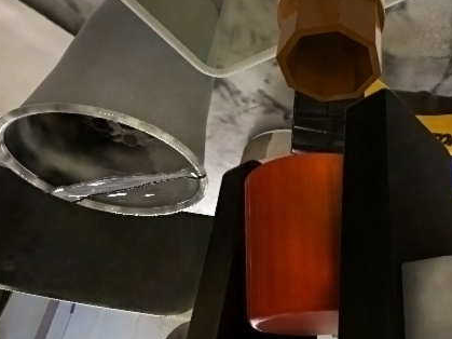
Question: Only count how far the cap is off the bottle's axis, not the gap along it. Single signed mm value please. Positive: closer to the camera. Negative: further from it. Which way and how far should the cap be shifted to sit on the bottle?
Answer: 5.9
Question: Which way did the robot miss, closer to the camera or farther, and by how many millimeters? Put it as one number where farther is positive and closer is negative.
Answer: +5.9 mm
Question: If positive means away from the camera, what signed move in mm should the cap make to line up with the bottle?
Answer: -5.9 mm
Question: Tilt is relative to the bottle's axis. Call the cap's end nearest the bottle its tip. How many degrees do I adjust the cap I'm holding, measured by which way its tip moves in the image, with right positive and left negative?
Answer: 5°
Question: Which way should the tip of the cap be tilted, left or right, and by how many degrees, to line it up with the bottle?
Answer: Right, 5 degrees
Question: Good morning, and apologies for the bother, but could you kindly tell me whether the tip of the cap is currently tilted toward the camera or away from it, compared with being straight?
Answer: Toward
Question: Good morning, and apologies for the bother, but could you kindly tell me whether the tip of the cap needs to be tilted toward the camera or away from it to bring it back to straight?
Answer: Away
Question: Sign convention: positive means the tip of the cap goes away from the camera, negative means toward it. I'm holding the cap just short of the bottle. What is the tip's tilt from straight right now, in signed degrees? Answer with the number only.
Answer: -6
